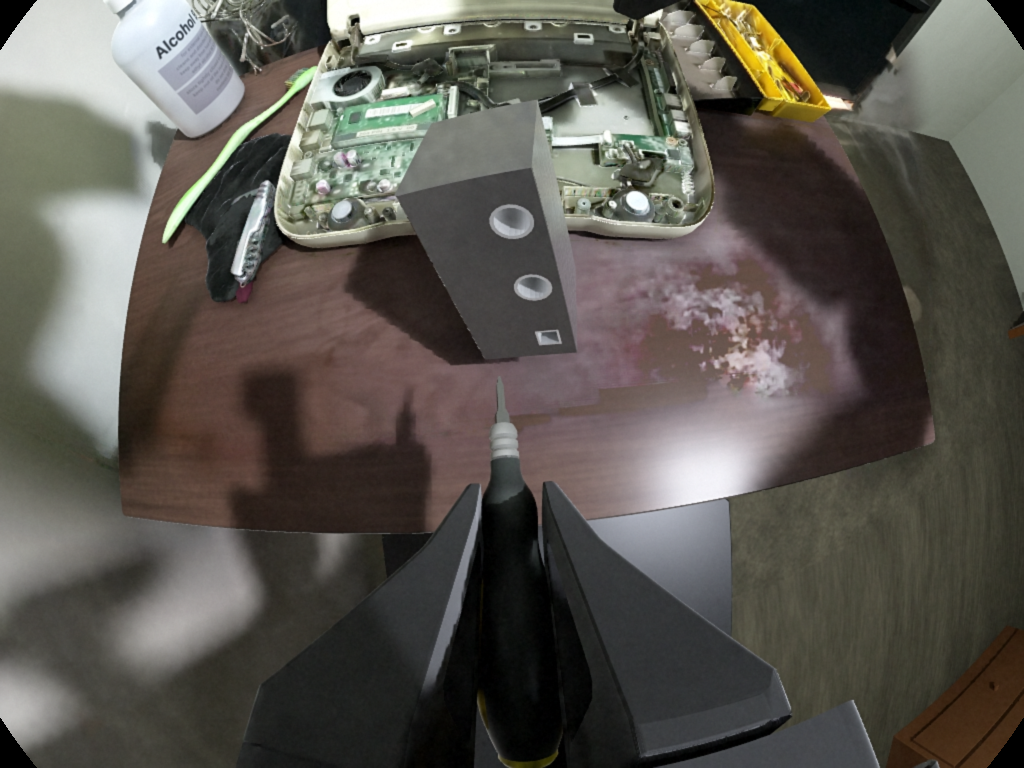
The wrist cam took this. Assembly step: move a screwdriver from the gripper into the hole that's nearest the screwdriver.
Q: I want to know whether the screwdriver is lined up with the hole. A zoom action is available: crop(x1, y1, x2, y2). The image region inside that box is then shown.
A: crop(330, 220, 640, 530)
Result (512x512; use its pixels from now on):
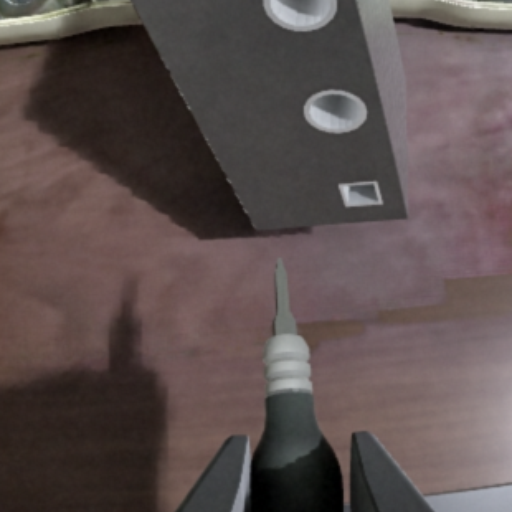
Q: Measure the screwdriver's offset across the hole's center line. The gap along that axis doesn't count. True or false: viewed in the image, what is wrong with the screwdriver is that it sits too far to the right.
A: False
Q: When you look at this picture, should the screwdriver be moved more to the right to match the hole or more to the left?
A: right
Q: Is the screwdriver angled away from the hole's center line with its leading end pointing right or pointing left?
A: left
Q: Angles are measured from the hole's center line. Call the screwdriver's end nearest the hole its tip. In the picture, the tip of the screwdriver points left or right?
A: left
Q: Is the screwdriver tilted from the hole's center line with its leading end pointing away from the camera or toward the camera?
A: toward
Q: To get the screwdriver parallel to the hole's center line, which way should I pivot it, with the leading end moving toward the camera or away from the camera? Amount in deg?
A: 5° away
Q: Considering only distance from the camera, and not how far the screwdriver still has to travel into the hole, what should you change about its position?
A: Move it closer to the camera
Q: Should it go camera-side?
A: Yes.
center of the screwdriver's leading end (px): [279, 258]
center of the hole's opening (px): [335, 112]
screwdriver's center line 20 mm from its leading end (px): [287, 368]
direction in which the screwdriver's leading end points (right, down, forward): [-0.07, -0.91, 0.41]
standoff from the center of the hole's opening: 35.0 mm
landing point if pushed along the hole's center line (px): [295, 111]
